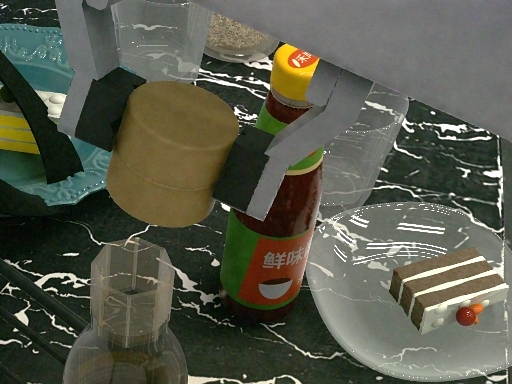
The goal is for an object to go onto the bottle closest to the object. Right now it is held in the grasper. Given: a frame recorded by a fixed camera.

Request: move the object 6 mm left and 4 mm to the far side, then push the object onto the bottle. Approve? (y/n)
No. Tilt the object's top 10.1 degrees left and 5.4 degrees to the near side, pivoting on its leading end. Then make that move, and push it straight on.
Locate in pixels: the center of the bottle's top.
x=133, y=267
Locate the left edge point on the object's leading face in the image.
x=105, y=179
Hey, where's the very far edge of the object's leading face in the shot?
x=161, y=157
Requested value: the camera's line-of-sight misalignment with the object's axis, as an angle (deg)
51.9 degrees
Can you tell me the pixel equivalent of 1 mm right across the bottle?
3.5
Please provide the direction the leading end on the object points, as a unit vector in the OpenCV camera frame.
[-0.29, 0.75, 0.59]
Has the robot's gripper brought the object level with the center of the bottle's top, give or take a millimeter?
No
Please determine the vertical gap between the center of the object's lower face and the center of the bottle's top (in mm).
35 mm
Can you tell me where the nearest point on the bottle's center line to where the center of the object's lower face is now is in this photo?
x=139, y=179
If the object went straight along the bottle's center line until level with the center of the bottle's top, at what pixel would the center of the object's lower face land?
x=152, y=277
